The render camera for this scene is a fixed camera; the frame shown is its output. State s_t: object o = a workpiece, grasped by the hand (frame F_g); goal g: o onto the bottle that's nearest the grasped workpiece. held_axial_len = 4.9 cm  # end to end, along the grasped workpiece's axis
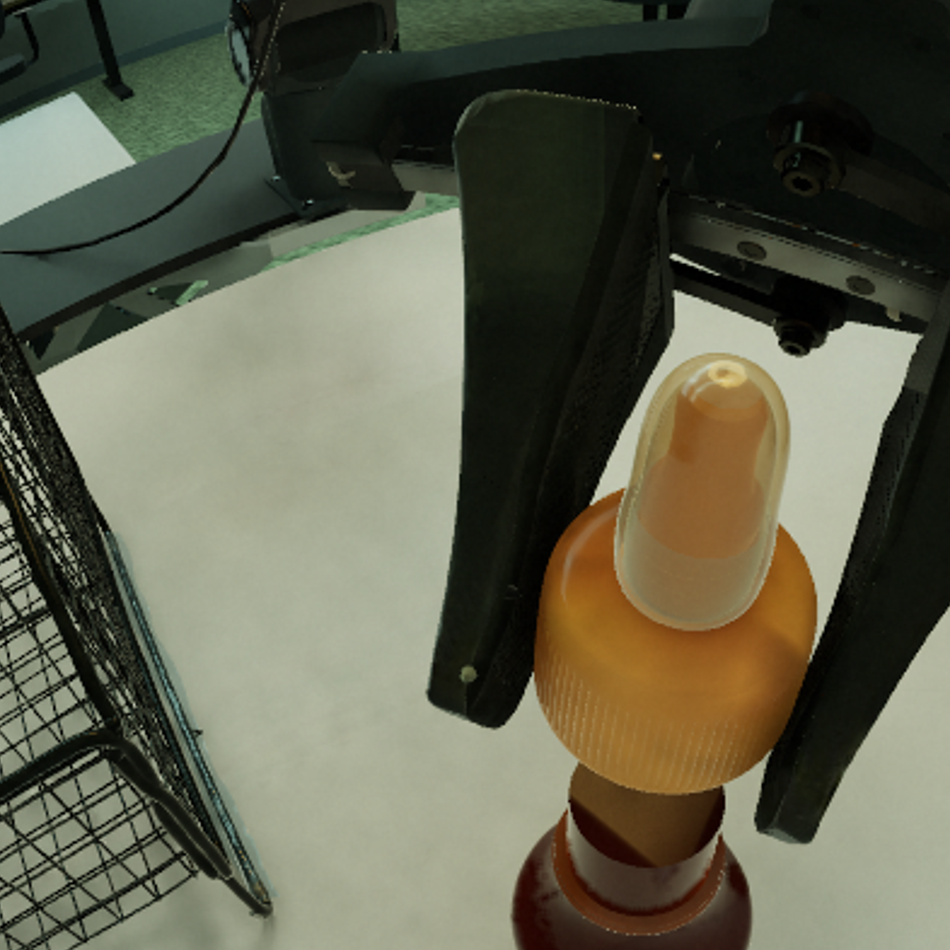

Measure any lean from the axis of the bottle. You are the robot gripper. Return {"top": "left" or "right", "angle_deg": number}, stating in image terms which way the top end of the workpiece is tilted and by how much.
{"top": "right", "angle_deg": 2.4}
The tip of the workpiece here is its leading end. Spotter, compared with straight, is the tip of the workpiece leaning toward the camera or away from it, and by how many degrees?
Away from the camera, 9.2°
